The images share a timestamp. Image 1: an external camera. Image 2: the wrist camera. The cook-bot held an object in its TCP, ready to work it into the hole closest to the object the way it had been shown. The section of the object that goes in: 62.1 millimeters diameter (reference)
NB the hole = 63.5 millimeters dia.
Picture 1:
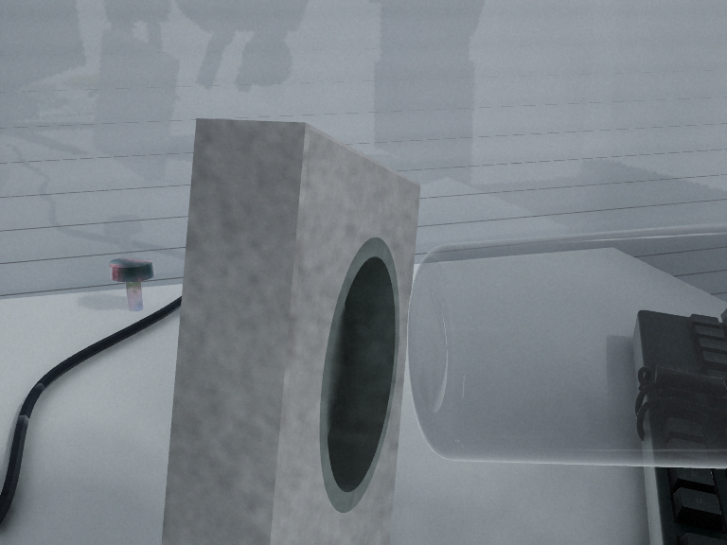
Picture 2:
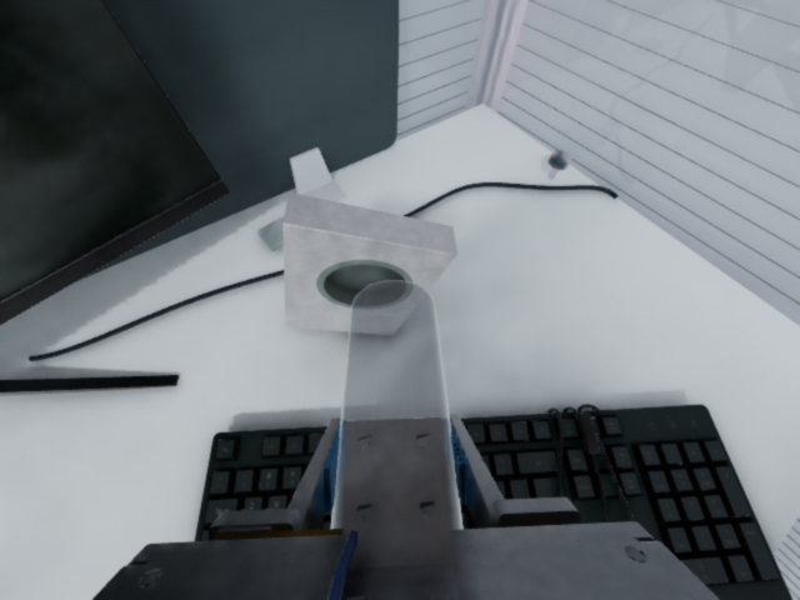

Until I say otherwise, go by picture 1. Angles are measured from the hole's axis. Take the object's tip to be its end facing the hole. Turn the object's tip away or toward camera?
toward

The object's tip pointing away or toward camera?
away

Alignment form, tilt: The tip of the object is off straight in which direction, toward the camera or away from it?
The tip is off straight by 4.5° away from the camera.

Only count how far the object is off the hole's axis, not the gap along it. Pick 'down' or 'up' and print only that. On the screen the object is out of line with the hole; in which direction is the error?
up

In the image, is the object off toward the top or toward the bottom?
Top

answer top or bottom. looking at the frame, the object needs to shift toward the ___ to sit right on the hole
bottom

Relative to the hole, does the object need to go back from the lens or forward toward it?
Forward toward the lens, 19.7 mm.

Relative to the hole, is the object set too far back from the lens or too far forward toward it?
Too far back from the lens, 19.7 mm.

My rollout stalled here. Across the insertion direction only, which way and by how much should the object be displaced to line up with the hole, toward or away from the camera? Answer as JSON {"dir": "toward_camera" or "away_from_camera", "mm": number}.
{"dir": "toward_camera", "mm": 19.7}

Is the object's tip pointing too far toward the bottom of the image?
Yes

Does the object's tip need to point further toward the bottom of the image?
No

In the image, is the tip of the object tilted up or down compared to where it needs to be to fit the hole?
down
